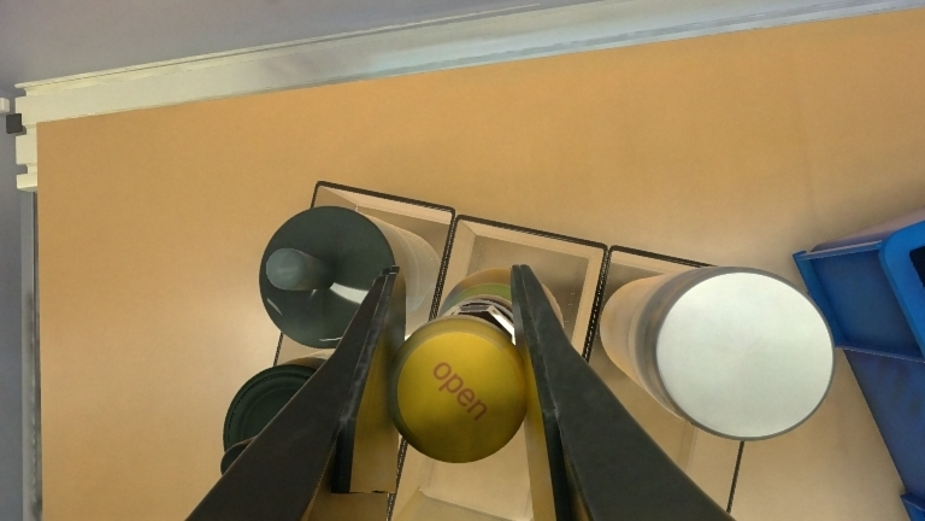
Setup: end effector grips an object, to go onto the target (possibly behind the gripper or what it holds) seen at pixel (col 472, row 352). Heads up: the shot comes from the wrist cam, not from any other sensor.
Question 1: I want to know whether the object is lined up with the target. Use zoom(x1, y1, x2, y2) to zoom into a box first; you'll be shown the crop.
zoom(340, 260, 590, 510)
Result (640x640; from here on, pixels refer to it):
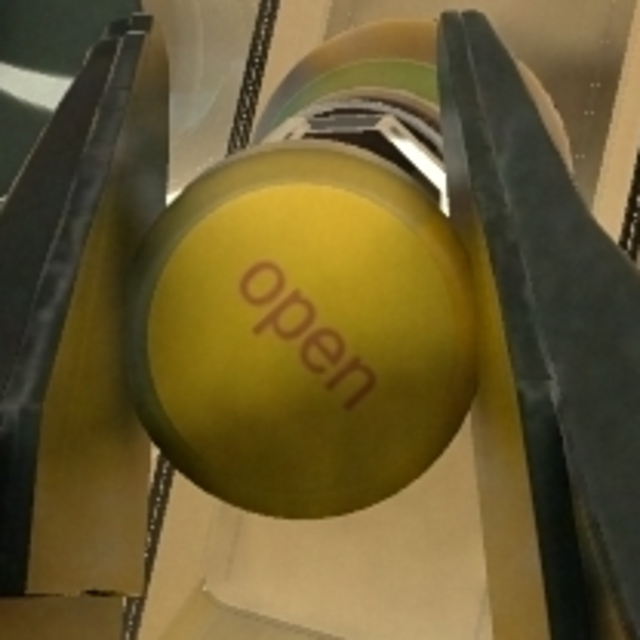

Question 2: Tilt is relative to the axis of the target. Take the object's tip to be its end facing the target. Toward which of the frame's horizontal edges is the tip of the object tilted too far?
Toward the top edge

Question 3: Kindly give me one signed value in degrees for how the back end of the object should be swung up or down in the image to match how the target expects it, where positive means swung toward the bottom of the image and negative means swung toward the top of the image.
-2.8°

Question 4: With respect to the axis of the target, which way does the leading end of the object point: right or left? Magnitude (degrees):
7.2° left

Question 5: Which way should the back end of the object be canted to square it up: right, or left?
It should be canted left.
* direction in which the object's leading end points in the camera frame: [0.02, 0.02, 1.00]
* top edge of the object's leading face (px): (304, 137)

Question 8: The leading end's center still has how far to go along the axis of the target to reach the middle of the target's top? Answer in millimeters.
Hard to tell from nearly end-on: roughly 4 to 20 mm. A side view would help.

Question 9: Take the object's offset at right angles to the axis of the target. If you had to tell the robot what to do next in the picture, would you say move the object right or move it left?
I'd say move it right.

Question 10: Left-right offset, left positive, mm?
1.7 mm
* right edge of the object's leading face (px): (474, 307)
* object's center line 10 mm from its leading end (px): (301, 330)
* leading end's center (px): (304, 308)
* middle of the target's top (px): (340, 234)

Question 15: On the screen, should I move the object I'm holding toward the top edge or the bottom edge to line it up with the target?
top
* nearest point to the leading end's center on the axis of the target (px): (321, 249)
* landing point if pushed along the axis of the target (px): (324, 287)
